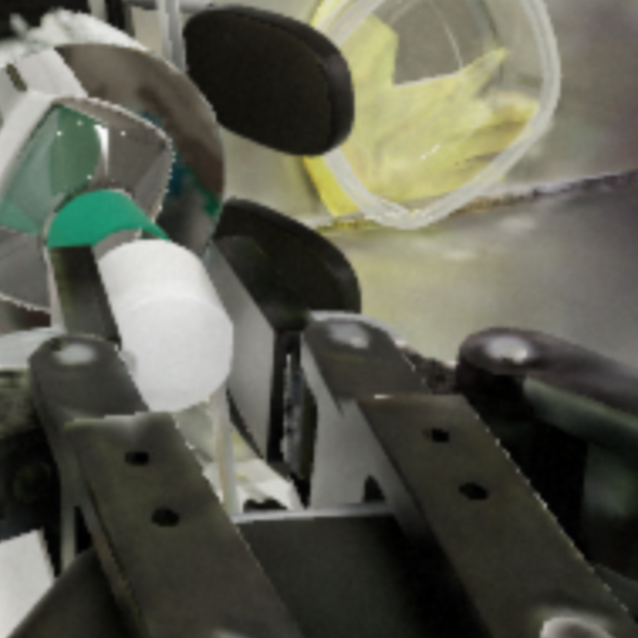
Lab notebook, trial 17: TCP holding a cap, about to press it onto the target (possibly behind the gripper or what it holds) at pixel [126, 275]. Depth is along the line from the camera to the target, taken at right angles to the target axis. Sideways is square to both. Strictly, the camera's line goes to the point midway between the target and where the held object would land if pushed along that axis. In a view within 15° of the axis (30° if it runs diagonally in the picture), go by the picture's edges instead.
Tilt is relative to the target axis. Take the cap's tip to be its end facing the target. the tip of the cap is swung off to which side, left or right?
right
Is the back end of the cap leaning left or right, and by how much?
Left, 9°
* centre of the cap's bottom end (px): (144, 298)
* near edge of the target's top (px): (96, 238)
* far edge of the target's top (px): (154, 310)
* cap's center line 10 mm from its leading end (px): (156, 329)
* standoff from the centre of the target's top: 6.5 mm
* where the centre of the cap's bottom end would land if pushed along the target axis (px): (130, 281)
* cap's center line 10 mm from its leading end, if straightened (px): (167, 327)
